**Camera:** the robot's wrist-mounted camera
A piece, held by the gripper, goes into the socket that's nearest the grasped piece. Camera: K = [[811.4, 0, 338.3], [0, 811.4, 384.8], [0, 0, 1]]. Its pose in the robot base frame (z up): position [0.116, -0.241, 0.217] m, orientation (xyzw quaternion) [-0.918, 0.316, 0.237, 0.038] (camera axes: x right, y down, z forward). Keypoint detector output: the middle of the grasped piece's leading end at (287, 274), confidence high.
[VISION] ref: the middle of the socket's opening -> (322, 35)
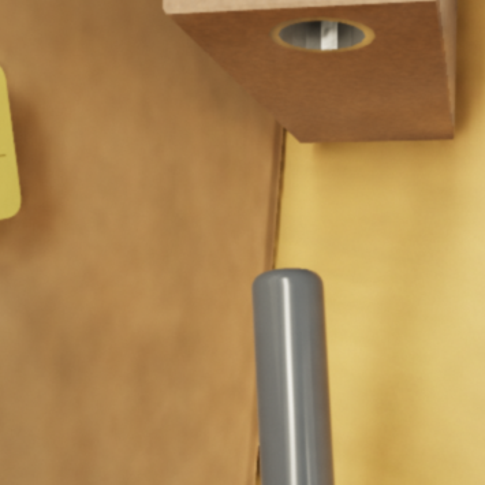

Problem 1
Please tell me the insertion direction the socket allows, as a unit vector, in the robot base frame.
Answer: [0.64, 0.77, 0.00]
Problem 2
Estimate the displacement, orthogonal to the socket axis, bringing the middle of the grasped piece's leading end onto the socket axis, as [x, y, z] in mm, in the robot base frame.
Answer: [5.8, -4.9, 3.5]
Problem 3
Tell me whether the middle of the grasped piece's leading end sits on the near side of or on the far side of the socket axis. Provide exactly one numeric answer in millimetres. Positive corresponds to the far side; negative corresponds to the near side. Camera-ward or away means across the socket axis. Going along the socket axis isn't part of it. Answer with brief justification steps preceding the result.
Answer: Leading end at (287, 274), socket at (322, 35)
Gap along the axis ≈ 32.6 mm
Pushed straight in, it lands at (288, 50)
Its miss has a component of 15.4 px to the far side
Scale that way ≈ 2.27 px/mm
Offset = 15.4 / 2.27 = 6.8 mm
Answer: +6.8
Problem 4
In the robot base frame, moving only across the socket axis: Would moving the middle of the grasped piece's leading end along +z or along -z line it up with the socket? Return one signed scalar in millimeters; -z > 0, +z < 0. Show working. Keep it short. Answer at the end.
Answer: Move right ≈ 4.8 mm, along [0.67, -0.56, -0.50]
Move to the far side ≈ -6.8 mm, along [-0.38, 0.32, -0.87]
z: 4.8 × -0.5 + -6.8 × -0.87 = 3.5 mm
Answer: -3.5
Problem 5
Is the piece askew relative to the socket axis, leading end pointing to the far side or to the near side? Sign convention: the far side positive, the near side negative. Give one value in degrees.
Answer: +11
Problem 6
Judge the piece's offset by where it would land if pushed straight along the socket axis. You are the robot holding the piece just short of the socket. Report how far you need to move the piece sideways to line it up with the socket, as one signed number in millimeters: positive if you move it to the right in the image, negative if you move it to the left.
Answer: +4.8 mm
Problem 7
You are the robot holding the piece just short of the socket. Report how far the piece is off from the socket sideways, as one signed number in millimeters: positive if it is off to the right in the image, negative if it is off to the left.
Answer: -4.8 mm
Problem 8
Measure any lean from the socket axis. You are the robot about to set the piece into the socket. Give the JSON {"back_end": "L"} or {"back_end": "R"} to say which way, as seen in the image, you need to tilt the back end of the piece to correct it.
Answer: {"back_end": "L"}
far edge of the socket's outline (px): (321, 49)
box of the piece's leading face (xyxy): [251, 265, 323, 282]
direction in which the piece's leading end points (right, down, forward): [-0.06, -0.99, 0.10]
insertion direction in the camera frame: [0.01, -1.00, -0.09]
